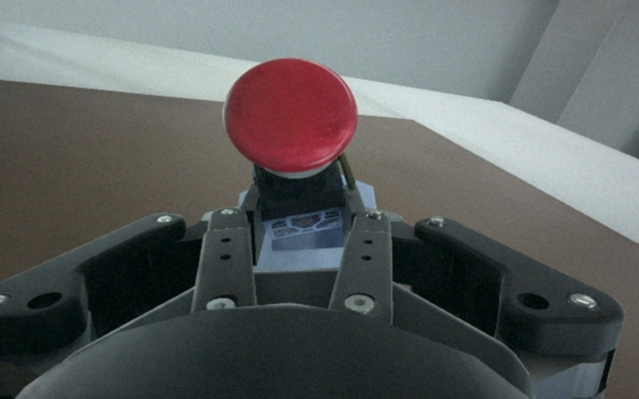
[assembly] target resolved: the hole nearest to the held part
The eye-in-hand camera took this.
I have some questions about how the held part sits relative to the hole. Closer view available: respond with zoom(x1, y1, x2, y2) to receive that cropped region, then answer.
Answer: zoom(100, 0, 470, 370)
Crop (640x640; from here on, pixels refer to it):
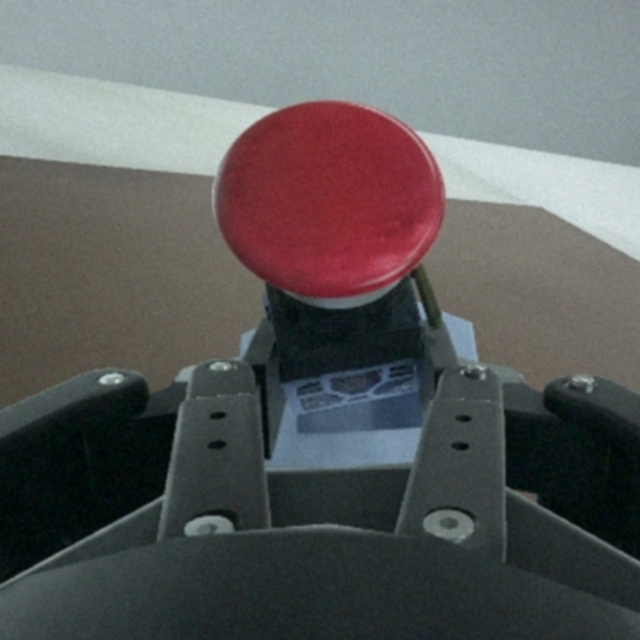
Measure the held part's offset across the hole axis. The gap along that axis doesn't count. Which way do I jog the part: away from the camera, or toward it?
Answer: away
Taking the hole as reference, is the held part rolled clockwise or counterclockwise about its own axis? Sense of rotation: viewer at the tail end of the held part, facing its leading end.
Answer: counterclockwise
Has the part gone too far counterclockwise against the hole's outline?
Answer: Yes
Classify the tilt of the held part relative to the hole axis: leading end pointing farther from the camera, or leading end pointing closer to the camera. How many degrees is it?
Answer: farther, 10.1 degrees
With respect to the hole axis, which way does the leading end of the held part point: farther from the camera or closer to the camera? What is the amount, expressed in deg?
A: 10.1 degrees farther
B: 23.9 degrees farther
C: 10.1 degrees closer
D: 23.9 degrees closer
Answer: A
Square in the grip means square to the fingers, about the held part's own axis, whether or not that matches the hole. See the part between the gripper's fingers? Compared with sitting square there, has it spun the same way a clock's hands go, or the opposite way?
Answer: It has spun the opposite way to a clock's hands, by 10.3°.
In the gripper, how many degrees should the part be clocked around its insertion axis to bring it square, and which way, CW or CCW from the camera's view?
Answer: 10.3° CW
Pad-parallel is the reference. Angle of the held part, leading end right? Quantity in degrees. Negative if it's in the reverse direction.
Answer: 2.3
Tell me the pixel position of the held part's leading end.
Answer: (349, 367)
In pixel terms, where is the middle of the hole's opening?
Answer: (358, 385)
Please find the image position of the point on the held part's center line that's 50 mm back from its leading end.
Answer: (334, 272)
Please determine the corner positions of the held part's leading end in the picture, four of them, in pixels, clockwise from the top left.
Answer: (280, 343), (404, 319), (422, 392), (292, 418)
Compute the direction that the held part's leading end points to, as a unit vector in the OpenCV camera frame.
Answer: [0.02, 0.42, 0.91]
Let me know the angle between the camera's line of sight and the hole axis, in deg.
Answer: 31.6 degrees
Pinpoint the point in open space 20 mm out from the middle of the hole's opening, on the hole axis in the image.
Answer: (353, 346)
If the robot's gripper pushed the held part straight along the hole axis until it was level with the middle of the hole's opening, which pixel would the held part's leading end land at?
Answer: (353, 395)
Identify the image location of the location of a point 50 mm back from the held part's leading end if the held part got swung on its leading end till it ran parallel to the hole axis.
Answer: (332, 238)
